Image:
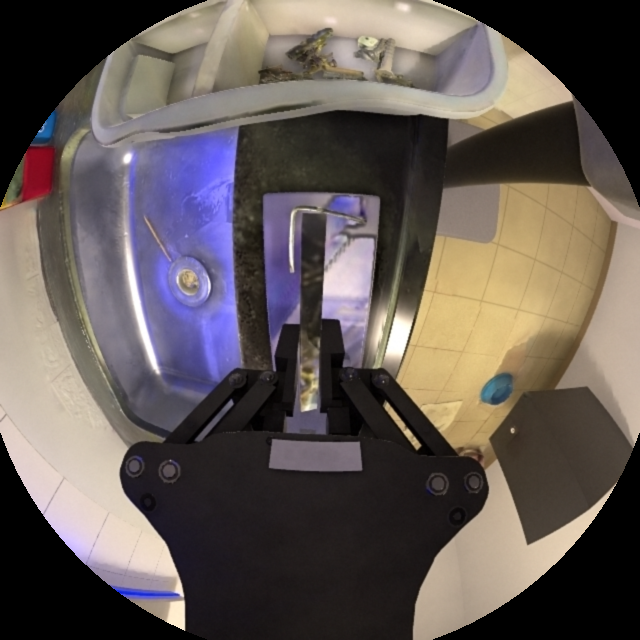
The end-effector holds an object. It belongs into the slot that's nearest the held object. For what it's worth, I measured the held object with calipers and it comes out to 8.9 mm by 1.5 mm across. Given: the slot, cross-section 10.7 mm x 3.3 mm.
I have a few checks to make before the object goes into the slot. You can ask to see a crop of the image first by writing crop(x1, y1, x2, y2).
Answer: crop(240, 340, 360, 460)
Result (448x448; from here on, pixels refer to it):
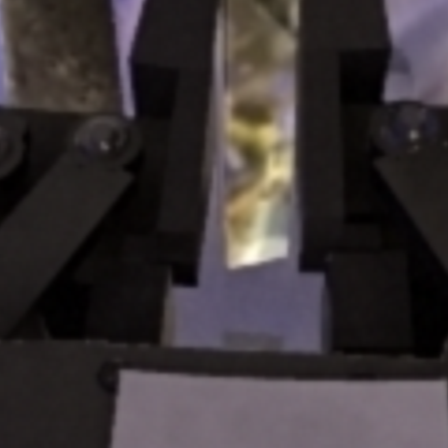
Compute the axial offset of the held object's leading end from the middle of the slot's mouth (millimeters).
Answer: 28 mm
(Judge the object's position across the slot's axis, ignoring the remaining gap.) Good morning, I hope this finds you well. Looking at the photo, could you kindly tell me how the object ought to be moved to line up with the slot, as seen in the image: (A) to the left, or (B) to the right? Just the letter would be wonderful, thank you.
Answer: A
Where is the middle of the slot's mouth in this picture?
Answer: [252, 340]
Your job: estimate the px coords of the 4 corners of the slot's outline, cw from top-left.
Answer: [222, 329], [285, 335], [283, 351], [219, 345]
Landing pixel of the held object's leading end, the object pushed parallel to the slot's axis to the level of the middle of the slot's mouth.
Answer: [262, 369]
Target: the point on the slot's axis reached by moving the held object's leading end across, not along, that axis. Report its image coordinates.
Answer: [246, 229]
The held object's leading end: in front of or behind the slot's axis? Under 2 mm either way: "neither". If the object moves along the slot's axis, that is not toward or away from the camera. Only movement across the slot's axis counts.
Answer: in front
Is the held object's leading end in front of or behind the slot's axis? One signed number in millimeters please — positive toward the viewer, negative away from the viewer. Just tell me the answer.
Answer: +6
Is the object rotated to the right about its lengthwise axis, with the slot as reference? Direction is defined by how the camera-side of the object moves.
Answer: yes
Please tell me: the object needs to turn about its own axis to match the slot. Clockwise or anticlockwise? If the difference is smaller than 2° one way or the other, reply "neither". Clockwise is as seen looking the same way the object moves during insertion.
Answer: clockwise
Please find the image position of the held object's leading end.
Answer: [256, 259]
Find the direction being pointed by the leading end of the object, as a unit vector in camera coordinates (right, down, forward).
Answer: [-0.04, 0.89, 0.46]
